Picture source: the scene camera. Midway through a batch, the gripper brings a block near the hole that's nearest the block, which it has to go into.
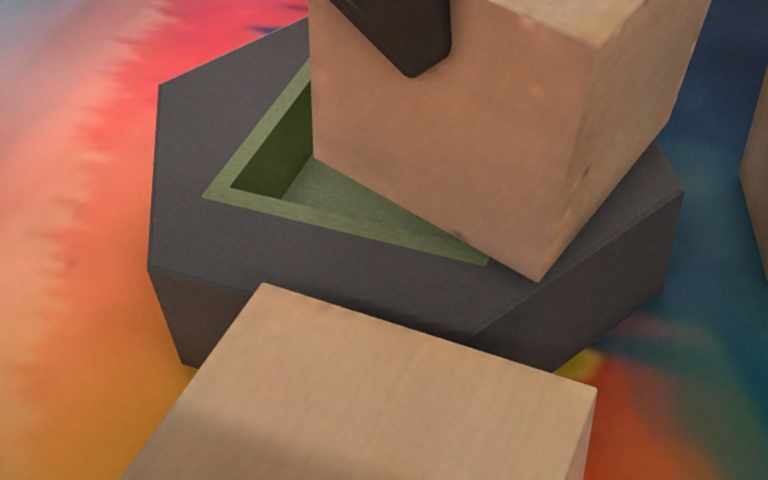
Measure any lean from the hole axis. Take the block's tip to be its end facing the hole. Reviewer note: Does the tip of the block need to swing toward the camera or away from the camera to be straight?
The tip needs to swing 4° toward the camera.
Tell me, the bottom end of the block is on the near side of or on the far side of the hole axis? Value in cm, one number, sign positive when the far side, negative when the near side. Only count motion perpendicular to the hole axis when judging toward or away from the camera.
-1.0
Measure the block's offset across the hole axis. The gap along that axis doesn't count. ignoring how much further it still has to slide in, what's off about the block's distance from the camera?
it's too close
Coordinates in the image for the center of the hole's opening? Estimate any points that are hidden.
x=396, y=130
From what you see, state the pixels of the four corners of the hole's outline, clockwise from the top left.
x=338, y=42, x=549, y=79, x=471, y=245, x=228, y=187
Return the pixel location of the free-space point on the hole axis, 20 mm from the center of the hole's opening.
x=391, y=60
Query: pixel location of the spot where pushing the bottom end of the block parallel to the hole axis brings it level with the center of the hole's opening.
x=495, y=155
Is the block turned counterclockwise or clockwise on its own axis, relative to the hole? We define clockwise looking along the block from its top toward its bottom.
Clockwise
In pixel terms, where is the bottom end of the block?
x=495, y=139
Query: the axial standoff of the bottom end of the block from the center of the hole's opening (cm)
0.5 cm
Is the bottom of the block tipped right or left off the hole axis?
Left
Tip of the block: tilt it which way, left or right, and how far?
6° to the right
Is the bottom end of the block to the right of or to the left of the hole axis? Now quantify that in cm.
Right, 2.3 cm
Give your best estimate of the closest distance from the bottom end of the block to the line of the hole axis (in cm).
2.5 cm
